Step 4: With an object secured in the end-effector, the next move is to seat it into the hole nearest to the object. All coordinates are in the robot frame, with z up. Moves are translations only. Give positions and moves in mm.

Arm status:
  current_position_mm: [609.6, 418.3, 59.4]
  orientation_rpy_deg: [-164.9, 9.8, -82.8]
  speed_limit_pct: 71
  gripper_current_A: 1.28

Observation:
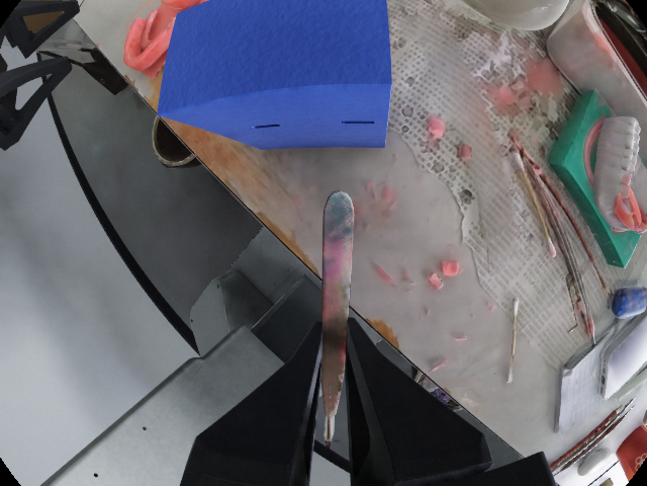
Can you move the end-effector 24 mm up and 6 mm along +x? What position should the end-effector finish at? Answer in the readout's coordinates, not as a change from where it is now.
[615.6, 418.3, 83.4]
